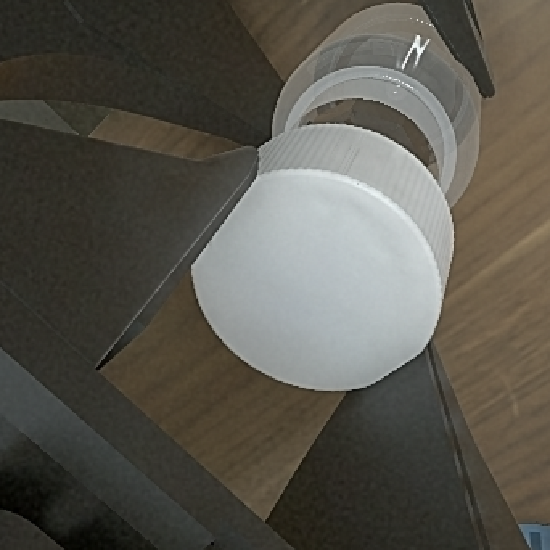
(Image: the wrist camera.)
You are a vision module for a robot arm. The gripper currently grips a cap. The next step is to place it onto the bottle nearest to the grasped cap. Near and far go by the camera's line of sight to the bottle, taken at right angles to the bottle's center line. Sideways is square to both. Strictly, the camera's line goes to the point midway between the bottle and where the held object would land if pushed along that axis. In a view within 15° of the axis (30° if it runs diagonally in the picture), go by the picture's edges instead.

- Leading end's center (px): [338, 233]
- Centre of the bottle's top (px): [358, 176]
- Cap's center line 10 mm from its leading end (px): [324, 263]
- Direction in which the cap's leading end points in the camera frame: [0.21, -0.50, 0.84]
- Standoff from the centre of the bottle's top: 32.1 mm
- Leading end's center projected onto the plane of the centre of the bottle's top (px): [364, 169]

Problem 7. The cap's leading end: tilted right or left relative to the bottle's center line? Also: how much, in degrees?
0.7° right

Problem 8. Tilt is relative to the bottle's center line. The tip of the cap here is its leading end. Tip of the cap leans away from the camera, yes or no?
No

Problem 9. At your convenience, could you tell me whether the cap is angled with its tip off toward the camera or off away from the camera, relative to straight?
Toward

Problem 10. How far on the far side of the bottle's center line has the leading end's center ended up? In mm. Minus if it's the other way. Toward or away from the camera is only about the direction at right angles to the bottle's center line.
-1.9

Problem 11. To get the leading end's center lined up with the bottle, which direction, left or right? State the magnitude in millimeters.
0.6 mm left
